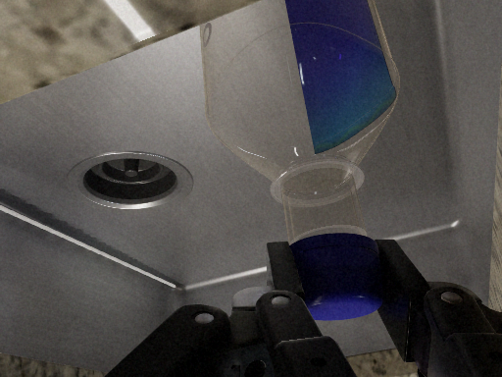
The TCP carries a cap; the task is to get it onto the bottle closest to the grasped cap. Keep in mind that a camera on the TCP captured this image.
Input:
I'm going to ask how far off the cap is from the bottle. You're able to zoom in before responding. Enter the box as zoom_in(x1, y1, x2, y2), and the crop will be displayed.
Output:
zoom_in(250, 207, 420, 377)
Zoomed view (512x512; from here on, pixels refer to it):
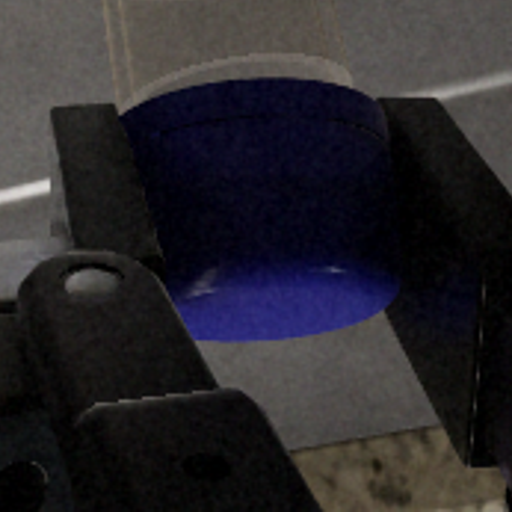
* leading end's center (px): (242, 130)
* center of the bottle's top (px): (234, 103)
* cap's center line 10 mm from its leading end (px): (252, 220)
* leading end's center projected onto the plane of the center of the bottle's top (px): (238, 108)

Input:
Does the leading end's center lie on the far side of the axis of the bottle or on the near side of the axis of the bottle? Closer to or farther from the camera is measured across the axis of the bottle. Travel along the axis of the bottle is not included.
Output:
far side

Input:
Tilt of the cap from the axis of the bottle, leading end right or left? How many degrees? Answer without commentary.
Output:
4° right
